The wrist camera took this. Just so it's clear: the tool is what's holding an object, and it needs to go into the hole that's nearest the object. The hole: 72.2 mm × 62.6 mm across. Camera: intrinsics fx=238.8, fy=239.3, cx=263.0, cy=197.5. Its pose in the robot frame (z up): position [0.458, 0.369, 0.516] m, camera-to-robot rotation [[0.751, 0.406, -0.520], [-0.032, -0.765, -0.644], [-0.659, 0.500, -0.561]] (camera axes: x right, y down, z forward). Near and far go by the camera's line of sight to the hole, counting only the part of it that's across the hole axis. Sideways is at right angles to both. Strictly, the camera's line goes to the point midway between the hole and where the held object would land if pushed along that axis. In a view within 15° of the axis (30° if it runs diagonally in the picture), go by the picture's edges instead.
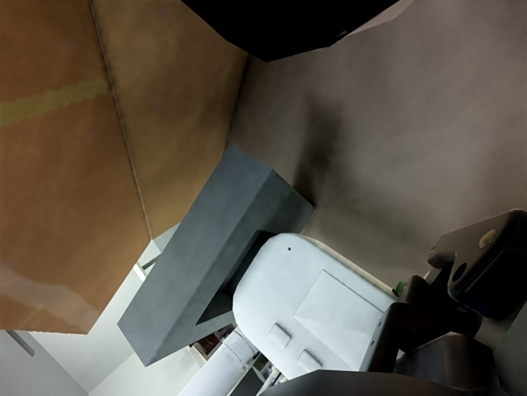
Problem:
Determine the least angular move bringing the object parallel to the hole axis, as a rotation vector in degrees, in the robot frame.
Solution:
[0, -1, 0]
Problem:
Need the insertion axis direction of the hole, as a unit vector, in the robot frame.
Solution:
[-0.99, 0.13, 0.00]
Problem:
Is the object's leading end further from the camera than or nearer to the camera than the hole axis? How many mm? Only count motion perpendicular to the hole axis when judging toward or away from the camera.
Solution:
Hard to tell from this view: somewhere between 3.0 mm nearer and 7.0 mm further. I'd look again from closer, or from another side.
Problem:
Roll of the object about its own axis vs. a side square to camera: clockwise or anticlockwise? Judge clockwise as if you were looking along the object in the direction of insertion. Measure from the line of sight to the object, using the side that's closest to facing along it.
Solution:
anticlockwise
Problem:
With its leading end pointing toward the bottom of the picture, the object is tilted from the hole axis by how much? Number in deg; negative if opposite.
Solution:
1
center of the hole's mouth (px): [247, 274]
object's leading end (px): [266, 263]
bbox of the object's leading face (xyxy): [230, 237, 292, 294]
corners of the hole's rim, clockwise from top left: [256, 229], [286, 236], [241, 306], [194, 326]
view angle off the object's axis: 74°
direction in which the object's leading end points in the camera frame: [-0.76, -0.49, 0.43]
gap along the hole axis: 5.2 mm
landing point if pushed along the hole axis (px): [260, 259]
